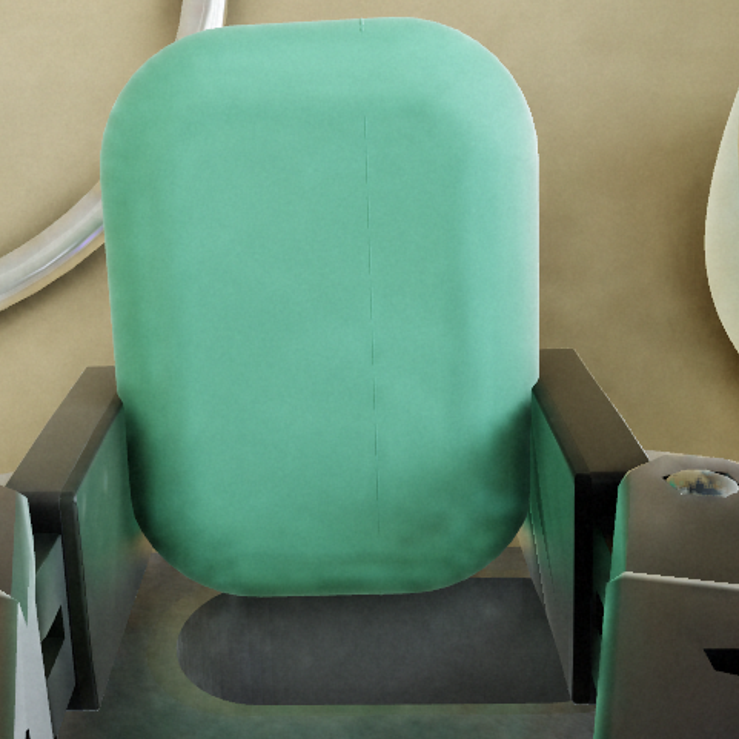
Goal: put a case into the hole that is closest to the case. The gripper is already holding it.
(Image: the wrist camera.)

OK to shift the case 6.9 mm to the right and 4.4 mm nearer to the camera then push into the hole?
Not yet. Tilt the case's back end 6° nearer to the camera, pivoting on its leading end. Then make that move, and slide it straight in.
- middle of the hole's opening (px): x=398, y=635
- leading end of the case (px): x=334, y=586
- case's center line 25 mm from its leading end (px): x=325, y=367
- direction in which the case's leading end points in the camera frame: [0.04, 0.98, 0.19]
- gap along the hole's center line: 3.6 mm
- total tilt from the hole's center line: 6°
